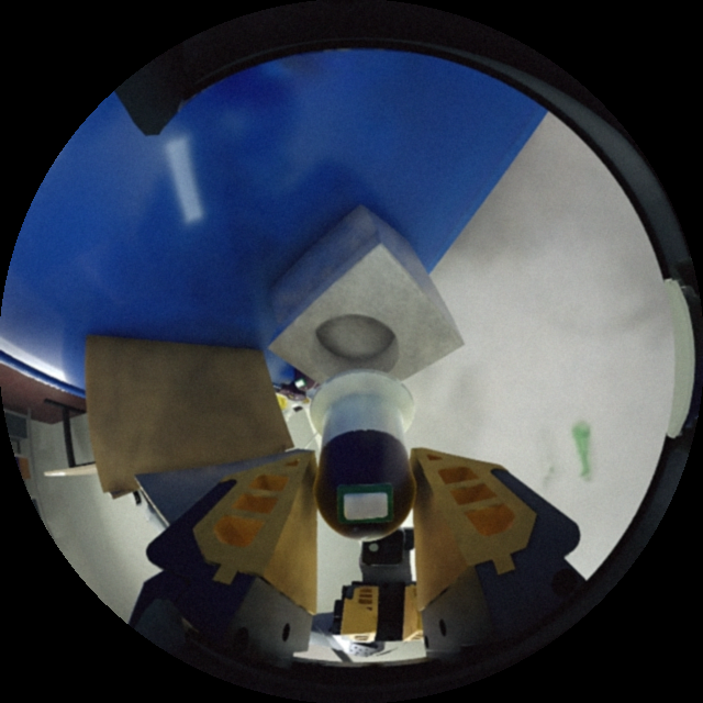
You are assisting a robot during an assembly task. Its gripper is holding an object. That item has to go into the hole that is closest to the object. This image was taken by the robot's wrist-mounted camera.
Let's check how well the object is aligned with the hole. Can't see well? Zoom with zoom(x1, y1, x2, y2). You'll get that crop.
zoom(140, 270, 540, 670)
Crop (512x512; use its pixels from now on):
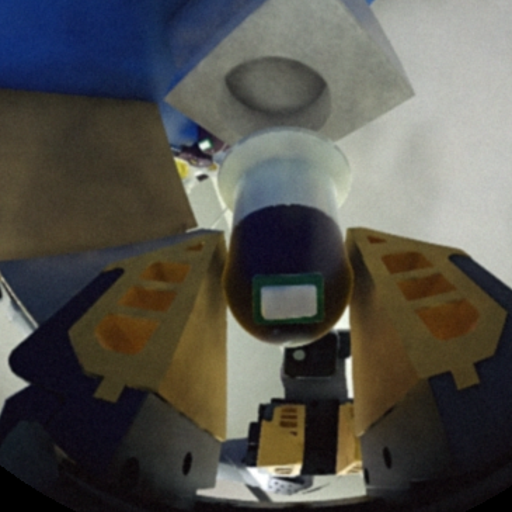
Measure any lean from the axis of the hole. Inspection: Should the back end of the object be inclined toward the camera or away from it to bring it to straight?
The back end should be inclined 16° away from the camera.
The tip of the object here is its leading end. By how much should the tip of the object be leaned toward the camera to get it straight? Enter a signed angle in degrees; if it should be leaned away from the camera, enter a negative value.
16°
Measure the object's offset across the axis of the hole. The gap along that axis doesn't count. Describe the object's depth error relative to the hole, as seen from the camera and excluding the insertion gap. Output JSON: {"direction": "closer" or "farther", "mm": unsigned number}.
{"direction": "farther", "mm": 7}
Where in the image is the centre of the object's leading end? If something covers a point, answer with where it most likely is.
(284, 183)
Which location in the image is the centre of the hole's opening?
(273, 105)
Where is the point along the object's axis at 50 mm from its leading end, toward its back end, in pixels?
(288, 307)
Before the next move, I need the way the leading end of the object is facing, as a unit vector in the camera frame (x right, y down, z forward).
[0.01, -0.43, 0.90]
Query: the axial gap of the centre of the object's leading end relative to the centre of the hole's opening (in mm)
34 mm
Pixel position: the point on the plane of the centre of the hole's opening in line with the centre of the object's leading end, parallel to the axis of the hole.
(286, 119)
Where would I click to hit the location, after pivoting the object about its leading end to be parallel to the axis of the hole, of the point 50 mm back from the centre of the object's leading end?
(278, 322)
